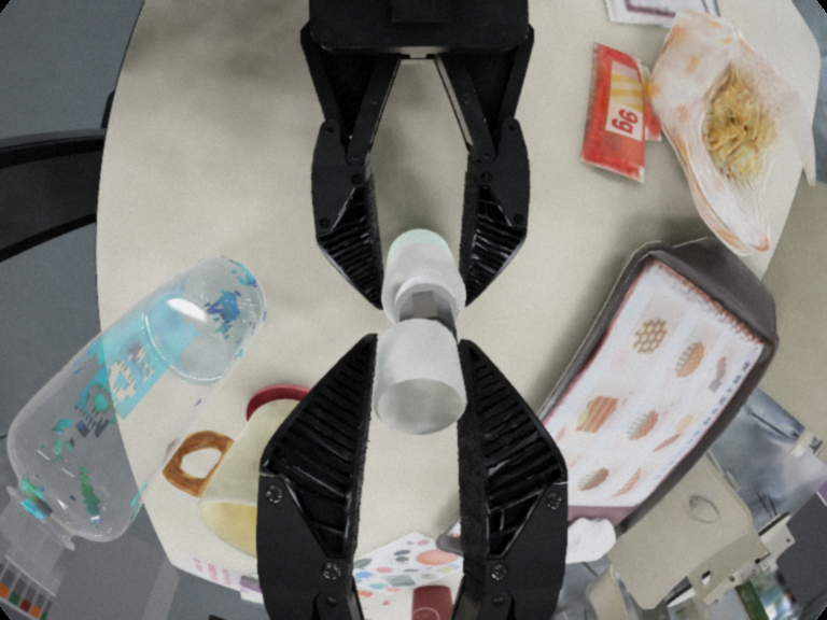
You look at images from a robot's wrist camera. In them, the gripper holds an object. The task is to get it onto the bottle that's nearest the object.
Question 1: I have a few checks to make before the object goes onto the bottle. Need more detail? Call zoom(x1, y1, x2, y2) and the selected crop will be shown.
zoom(320, 260, 490, 430)
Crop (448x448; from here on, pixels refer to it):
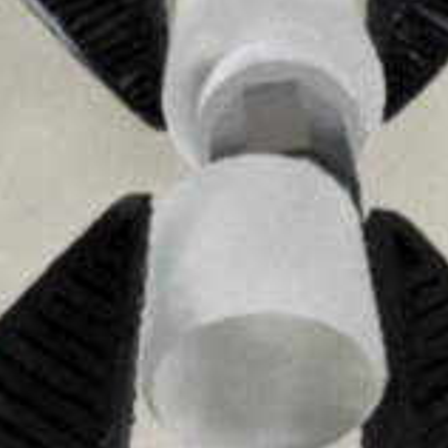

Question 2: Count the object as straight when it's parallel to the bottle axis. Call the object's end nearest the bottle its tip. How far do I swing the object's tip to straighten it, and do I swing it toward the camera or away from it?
6.3°, away from the camera

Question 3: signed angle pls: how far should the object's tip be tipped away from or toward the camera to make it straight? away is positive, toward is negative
+6.3°

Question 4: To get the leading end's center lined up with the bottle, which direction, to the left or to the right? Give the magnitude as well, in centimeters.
0.44 cm right
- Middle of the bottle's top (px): (287, 217)
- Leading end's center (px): (256, 242)
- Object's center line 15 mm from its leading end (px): (260, 321)
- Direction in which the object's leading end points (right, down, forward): [-0.02, -0.52, 0.85]
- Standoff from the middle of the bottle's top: 0.62 cm
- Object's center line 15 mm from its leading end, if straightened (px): (260, 310)
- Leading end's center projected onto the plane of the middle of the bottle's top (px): (255, 217)
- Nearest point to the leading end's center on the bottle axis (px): (290, 242)
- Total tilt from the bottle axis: 6.3 degrees
